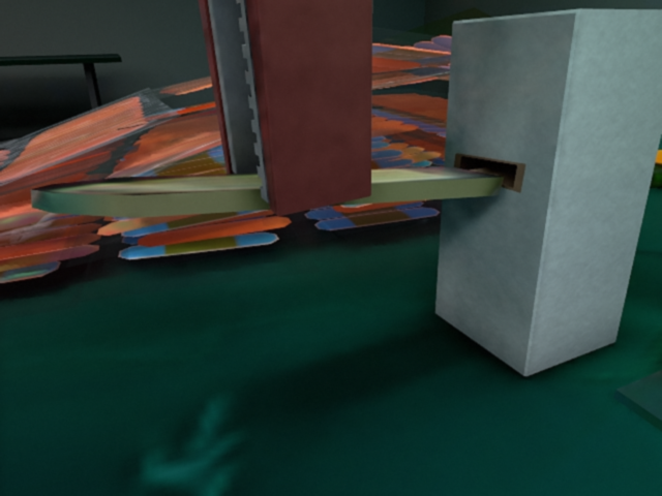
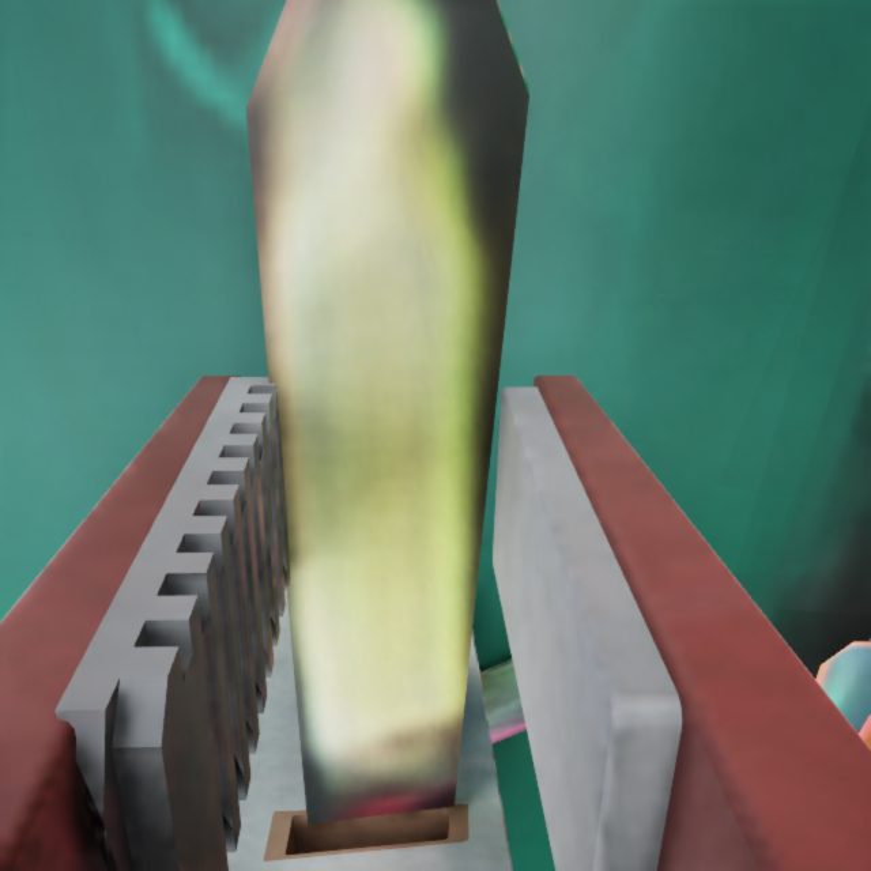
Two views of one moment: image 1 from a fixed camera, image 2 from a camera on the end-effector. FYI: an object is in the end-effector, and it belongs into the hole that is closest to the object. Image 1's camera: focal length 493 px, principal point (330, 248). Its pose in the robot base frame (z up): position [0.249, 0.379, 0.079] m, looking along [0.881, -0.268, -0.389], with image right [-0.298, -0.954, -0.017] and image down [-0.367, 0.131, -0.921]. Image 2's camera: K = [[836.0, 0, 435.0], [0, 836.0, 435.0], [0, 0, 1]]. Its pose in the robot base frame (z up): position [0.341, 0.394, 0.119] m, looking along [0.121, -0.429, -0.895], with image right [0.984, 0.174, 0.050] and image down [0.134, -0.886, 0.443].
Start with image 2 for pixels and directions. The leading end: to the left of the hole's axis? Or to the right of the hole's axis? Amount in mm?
right, 1.6 mm
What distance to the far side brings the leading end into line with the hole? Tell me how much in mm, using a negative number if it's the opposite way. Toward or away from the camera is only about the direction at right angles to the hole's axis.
-2.6
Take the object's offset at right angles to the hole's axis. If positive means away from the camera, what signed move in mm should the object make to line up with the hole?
-2.6 mm
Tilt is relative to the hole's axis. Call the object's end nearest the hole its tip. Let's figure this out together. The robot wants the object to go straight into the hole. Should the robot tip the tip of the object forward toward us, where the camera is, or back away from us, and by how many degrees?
Forward toward us, 6 degrees.
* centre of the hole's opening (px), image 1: (486, 168)
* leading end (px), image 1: (476, 178)
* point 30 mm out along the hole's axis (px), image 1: (382, 184)
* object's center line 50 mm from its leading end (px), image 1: (290, 186)
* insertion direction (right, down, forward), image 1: [0.90, -0.18, 0.40]
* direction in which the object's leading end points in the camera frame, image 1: [0.90, -0.09, 0.43]
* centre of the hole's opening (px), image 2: (369, 831)
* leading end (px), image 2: (383, 803)
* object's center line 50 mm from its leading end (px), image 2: (381, 465)
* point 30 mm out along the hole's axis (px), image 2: (366, 634)
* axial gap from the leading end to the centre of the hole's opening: 1.5 mm
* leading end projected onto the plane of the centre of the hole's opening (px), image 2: (383, 812)
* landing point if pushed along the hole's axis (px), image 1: (480, 177)
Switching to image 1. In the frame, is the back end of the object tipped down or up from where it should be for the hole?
up
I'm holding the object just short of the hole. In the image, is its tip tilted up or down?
Down
